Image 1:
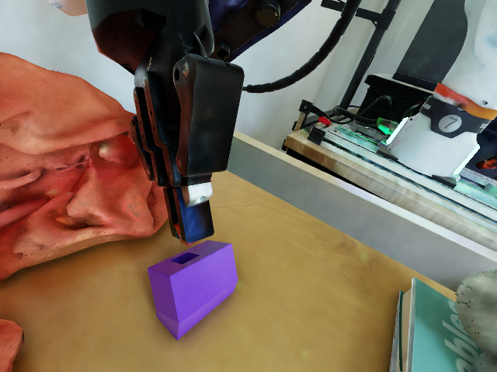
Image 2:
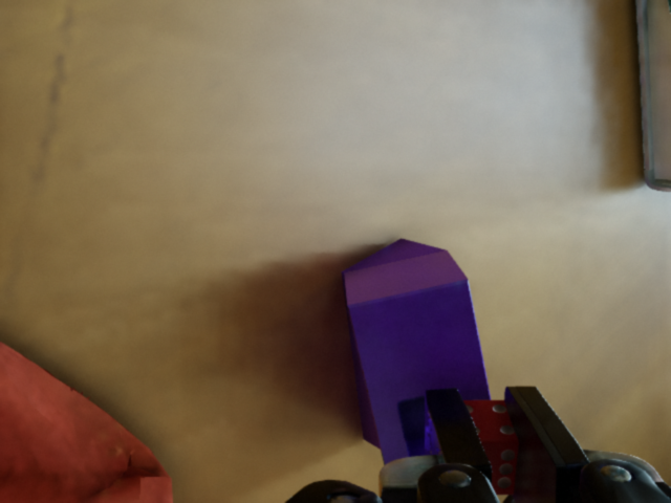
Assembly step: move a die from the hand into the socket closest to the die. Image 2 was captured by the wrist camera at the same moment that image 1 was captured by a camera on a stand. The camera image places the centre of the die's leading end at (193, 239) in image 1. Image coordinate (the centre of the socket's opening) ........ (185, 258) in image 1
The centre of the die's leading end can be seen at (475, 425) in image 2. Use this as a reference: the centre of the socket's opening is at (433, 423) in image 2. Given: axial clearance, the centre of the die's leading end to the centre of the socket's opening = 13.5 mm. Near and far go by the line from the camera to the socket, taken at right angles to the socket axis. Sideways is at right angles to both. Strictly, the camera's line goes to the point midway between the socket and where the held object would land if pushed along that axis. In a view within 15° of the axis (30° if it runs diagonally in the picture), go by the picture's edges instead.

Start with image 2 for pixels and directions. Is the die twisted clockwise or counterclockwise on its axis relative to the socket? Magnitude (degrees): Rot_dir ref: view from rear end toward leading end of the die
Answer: Clockwise, 13°
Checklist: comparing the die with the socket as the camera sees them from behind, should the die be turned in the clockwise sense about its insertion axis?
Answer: No
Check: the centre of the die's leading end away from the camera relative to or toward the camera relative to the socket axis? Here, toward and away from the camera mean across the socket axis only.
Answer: Toward
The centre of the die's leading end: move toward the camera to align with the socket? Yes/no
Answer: No
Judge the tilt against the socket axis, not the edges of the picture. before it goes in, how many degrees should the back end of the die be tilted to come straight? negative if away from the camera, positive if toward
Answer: +11°
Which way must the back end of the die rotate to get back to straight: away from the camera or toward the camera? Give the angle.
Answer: Toward the camera, 11°
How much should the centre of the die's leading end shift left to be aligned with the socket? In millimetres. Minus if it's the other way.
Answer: 9.0
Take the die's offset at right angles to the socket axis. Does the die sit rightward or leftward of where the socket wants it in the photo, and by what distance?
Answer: Rightward, 9.0 mm
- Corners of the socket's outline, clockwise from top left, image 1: (169, 260), (187, 252), (200, 255), (182, 264)
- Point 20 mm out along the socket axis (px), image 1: (180, 231)
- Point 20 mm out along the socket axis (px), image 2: (446, 464)
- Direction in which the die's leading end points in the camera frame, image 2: [-0.02, -0.41, 0.91]
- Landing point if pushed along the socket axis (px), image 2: (464, 400)
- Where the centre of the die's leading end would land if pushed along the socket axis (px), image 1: (197, 257)
